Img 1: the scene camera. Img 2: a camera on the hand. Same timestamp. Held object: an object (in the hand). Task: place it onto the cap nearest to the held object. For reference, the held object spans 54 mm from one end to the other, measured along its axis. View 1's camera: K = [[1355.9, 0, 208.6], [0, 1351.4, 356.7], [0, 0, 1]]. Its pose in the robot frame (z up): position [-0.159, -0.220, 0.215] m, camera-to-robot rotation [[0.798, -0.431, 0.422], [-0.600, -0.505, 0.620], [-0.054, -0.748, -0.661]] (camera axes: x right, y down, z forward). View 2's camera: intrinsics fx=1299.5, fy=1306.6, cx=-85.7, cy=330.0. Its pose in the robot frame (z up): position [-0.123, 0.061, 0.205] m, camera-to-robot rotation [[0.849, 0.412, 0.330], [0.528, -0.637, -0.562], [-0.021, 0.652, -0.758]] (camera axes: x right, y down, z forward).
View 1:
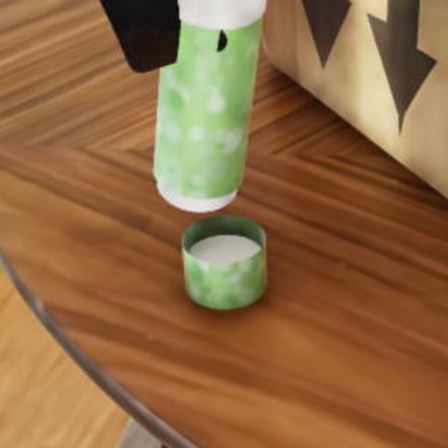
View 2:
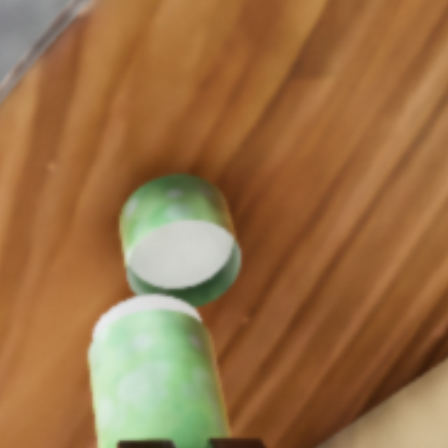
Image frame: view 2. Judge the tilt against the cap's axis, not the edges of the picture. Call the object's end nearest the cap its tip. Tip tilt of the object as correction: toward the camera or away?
As correction, the tip should be tilted 7.5° away from the camera.
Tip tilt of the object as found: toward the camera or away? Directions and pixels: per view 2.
As found, the tip is tilted 7.5° toward the camera.
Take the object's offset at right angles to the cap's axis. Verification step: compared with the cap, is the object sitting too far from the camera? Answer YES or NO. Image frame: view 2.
NO
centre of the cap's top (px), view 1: (225,256)
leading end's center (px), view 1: (196,191)
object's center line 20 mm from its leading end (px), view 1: (203,108)
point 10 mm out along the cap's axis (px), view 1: (223,219)
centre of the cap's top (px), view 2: (180,249)
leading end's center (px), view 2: (146,327)
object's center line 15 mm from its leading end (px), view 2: (159,406)
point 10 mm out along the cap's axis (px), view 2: (188,287)
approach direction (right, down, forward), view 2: [0.02, -0.65, 0.76]
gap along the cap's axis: 22.2 mm
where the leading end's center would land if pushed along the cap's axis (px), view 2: (130,238)
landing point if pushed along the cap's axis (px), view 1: (202,276)
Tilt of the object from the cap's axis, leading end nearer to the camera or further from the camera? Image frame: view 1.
further
